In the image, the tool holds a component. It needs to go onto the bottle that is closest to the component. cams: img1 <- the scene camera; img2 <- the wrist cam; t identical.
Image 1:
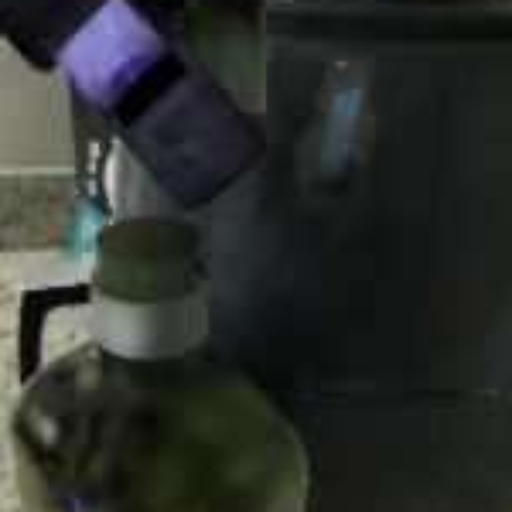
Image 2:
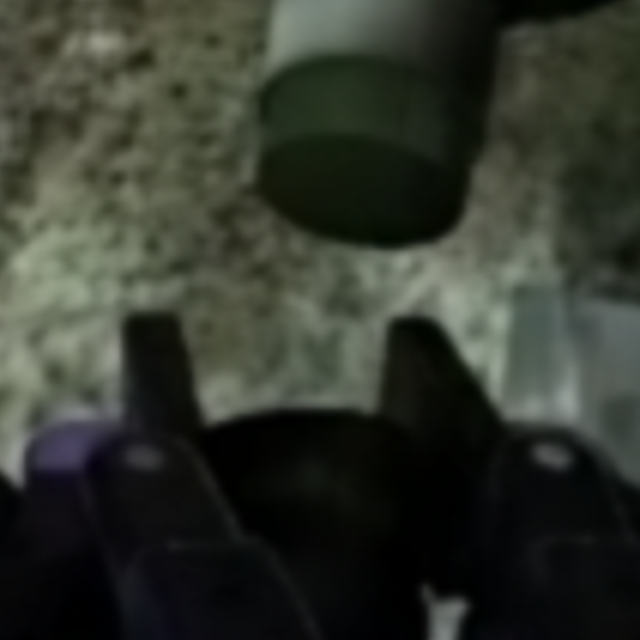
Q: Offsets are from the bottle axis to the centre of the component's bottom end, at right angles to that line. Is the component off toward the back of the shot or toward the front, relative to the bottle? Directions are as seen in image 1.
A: Toward the front
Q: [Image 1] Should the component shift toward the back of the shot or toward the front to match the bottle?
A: Toward the back
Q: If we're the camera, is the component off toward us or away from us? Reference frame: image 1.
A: toward us
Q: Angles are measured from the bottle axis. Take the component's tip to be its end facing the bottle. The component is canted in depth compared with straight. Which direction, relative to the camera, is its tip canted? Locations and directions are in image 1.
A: Toward the camera
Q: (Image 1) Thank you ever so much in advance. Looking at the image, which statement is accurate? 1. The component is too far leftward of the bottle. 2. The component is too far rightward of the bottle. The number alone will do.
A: 2
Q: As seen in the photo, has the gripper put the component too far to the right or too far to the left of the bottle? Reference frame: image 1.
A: It has put it too far to the right.
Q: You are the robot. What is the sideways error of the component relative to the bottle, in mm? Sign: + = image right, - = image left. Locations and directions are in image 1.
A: +11.2 mm
